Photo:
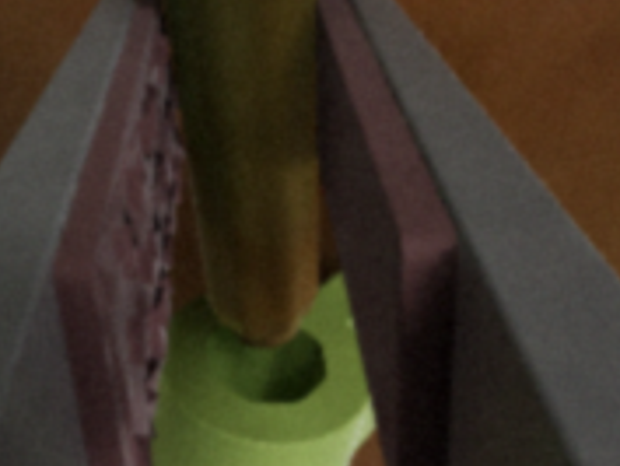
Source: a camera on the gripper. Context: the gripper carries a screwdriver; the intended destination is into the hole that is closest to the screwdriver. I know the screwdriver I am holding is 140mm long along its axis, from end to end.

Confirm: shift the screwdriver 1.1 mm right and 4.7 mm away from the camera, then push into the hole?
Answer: Not yet. That move goes the wrong way. Tilt the screwdriver's back end 10° right and 10° away from the camera, pivoting on its leading end. Move the screwdriver 1.1 mm right and 4.7 mm toward the camera. Then guide it straight in.
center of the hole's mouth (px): (266, 357)
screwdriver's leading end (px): (265, 326)
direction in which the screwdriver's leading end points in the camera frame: [0.05, 0.72, 0.69]
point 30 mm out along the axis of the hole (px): (307, 174)
